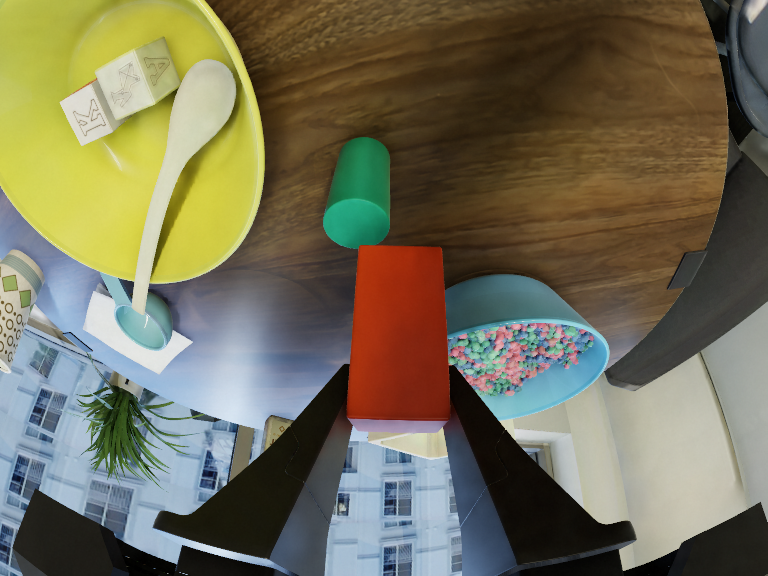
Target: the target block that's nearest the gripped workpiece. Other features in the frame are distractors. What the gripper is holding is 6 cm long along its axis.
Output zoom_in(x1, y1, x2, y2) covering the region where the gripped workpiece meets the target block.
zoom_in(210, 160, 580, 530)
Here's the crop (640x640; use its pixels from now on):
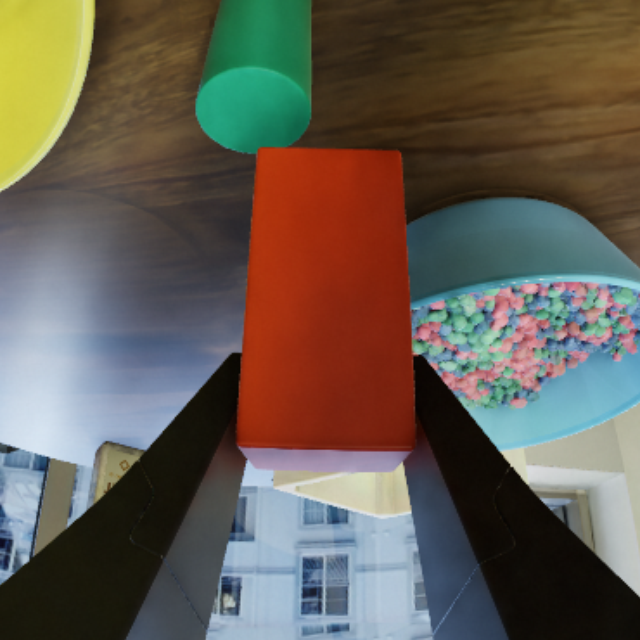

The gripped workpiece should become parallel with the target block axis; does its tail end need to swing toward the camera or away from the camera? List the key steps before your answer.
Leading end at (329, 185)
50 mm back along its center line: (325, 412)
If it were straight, that would be at (328, 397)
The difference has a component of 20.1 px away from the camera
At about 2.21 px/mm, that's 20.1 / 2.21 = 9.1 mm
Its tail end leans asin(9.1 / 50) = 10° that way, so its leading end points toward the camera
=> toward

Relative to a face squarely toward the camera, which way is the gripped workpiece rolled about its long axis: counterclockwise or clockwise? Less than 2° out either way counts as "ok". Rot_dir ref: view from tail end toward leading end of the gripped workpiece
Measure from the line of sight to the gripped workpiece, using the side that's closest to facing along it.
ok

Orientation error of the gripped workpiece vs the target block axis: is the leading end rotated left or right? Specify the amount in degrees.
0°
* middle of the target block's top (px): (252, 113)
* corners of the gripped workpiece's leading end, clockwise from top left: (257, 145), (401, 146), (388, 219), (268, 218)
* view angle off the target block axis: 40°
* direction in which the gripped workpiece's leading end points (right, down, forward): [0.03, -0.87, 0.49]
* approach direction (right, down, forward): [0.03, -0.77, 0.64]
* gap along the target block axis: 22.4 mm
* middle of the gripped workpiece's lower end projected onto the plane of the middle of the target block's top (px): (328, 119)
